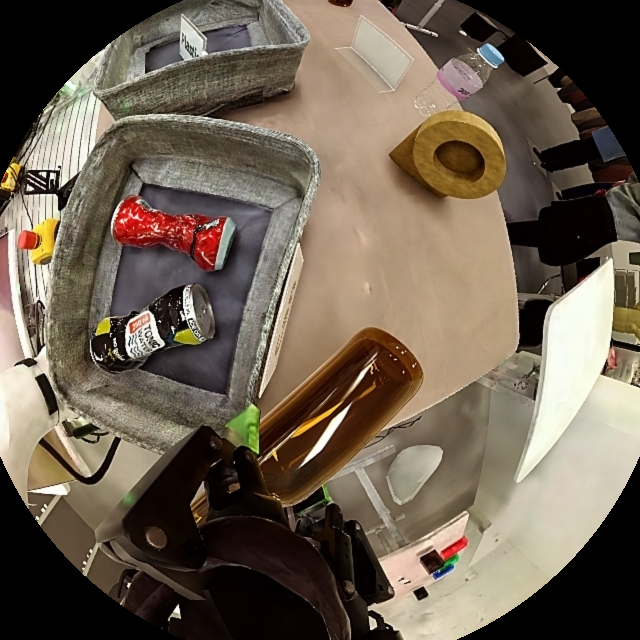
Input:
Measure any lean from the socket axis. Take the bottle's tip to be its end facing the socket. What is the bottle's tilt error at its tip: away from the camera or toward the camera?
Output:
The tip is off by 12° away from the camera.
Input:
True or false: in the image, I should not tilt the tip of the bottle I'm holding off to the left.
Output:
False
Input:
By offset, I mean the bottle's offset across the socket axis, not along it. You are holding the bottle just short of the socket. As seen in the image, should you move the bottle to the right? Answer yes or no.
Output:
Yes
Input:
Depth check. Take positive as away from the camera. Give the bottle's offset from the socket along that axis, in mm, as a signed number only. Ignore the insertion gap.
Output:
+7.4
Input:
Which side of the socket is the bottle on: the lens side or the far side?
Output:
the far side
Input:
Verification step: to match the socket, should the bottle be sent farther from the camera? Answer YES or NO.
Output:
NO
